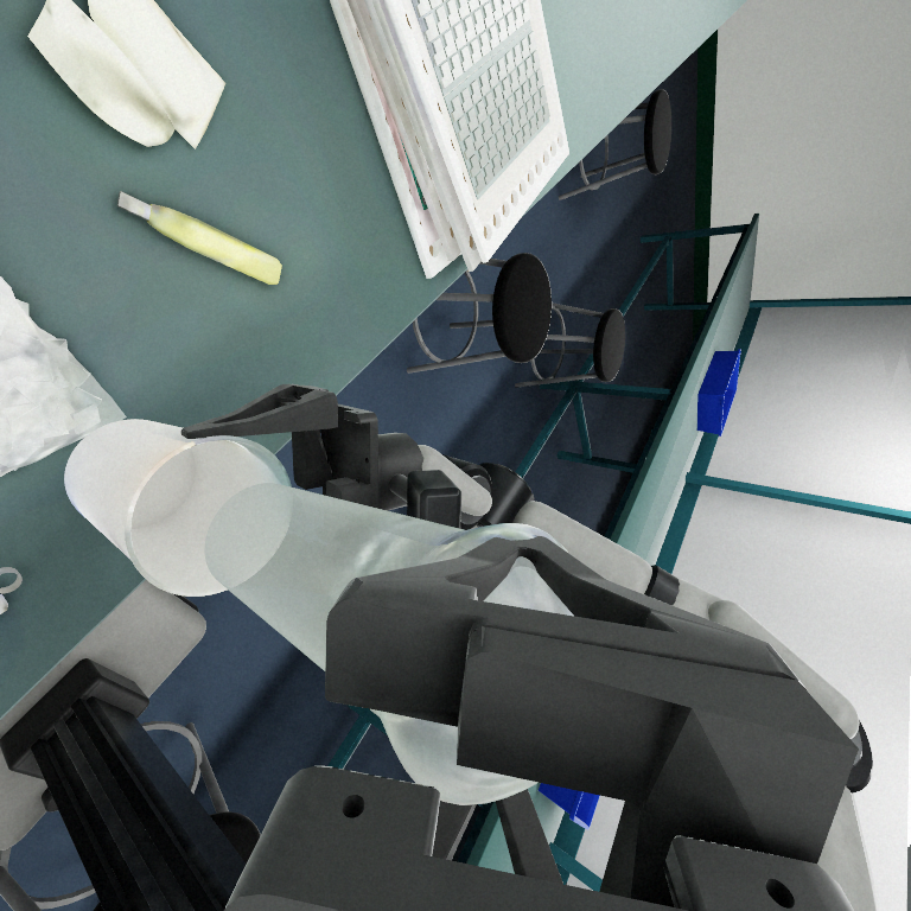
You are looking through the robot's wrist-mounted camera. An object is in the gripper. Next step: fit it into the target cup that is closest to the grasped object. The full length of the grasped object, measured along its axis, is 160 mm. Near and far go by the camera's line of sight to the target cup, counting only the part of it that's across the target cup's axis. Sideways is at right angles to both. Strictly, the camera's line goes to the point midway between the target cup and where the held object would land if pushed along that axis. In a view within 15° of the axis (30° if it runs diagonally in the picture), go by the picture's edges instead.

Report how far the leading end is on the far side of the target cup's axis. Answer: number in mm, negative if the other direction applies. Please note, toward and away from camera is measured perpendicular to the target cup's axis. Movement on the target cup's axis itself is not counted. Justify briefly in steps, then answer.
Leading end at (260, 535), target cup at (221, 516)
Gap along the axis ≈ 43.4 mm
Pushed straight in, it lands at (216, 513)
Its miss has a component of 5.9 px towards the camera
Scale that way ≈ 1.71 px/mm
Offset = 5.9 / 1.71 = 3.5 mm
Answer: -3.5

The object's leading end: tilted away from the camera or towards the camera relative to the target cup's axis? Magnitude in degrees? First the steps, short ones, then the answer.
Leading end at (260, 535)
50 mm back along its center line: (328, 569)
If it were straight, that would be at (325, 569)
The difference has a component of 2.8 px away from the camera
At about 1.74 px/mm, that's 2.8 / 1.74 = 1.6 mm
Its back end leans asin(1.6 / 50) = 2° that way, so its leading end points towards the camera
Answer: 2° towards

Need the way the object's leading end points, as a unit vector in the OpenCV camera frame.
[-0.81, -0.18, 0.56]

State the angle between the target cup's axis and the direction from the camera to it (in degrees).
31

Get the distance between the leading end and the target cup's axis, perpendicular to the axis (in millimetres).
3.5
